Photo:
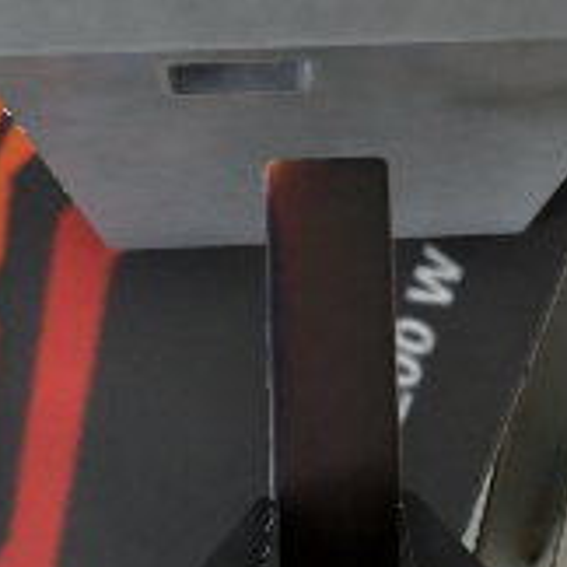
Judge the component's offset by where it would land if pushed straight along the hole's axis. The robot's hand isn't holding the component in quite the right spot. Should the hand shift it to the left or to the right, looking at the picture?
It should shift it to the left.
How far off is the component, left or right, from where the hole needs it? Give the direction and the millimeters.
7.1 mm right
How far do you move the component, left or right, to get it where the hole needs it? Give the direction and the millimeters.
7.1 mm left
